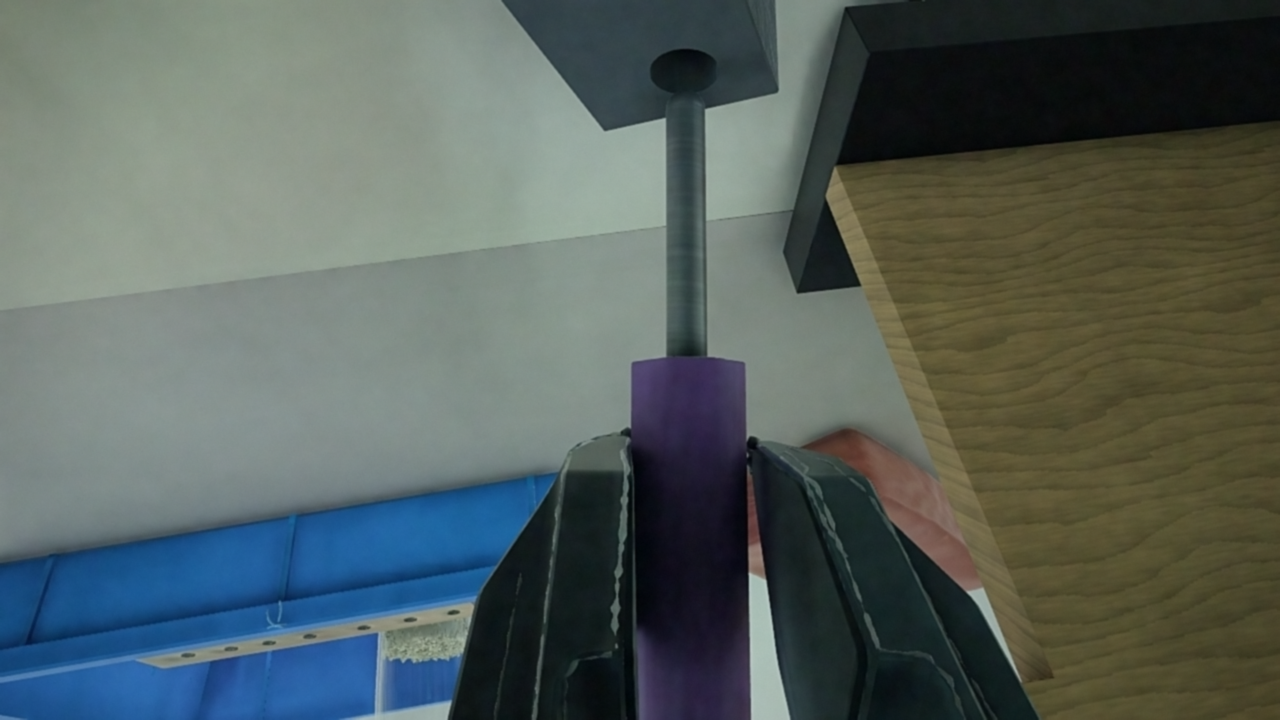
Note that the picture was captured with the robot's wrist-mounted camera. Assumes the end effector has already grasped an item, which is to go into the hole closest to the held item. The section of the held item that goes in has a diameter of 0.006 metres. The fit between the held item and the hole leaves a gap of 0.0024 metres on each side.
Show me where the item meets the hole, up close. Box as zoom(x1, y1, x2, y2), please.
zoom(530, 0, 890, 360)
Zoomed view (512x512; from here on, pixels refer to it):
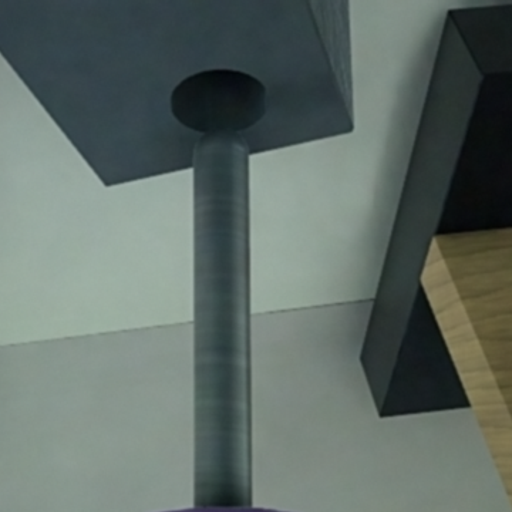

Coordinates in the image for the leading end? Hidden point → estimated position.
(221, 130)

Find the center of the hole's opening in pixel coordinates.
(219, 103)

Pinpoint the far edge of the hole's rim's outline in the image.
(219, 133)

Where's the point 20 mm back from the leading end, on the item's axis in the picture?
(221, 310)

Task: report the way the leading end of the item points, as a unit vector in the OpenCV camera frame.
[0.00, -0.99, 0.14]

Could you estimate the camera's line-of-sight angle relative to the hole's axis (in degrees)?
53.0

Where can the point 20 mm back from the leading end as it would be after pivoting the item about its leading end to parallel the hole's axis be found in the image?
(221, 299)

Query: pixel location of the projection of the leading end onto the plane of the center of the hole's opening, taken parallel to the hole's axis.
(221, 105)

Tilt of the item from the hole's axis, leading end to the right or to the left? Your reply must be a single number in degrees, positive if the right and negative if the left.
-0.2

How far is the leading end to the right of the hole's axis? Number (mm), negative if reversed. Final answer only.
0.2

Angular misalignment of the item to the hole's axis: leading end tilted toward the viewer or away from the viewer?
toward
